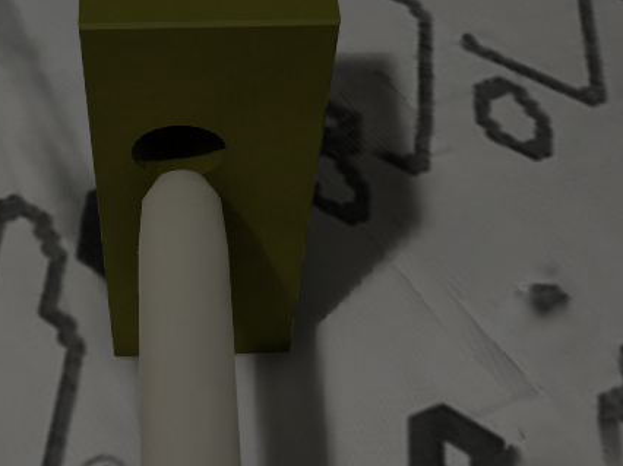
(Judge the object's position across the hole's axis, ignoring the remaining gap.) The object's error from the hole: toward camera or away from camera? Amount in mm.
Away from camera, 3.2 mm.
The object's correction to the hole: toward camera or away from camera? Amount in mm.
Toward camera, 3.2 mm.
